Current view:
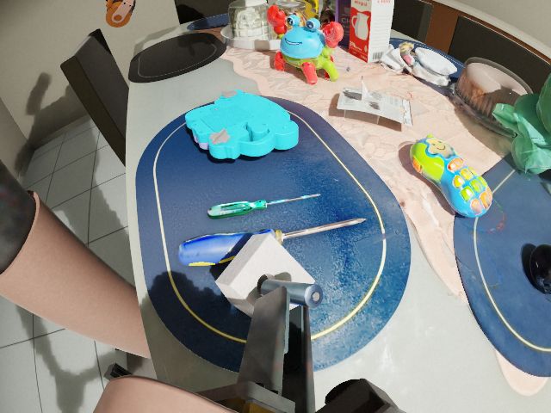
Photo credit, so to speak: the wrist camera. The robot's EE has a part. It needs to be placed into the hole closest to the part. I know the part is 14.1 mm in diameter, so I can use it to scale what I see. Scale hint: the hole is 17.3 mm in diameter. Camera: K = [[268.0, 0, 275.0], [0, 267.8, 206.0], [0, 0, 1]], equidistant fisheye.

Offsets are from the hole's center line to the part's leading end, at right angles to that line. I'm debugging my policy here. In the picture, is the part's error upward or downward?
Downward

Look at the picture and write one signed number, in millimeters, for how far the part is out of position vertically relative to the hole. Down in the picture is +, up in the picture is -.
+2.2 mm
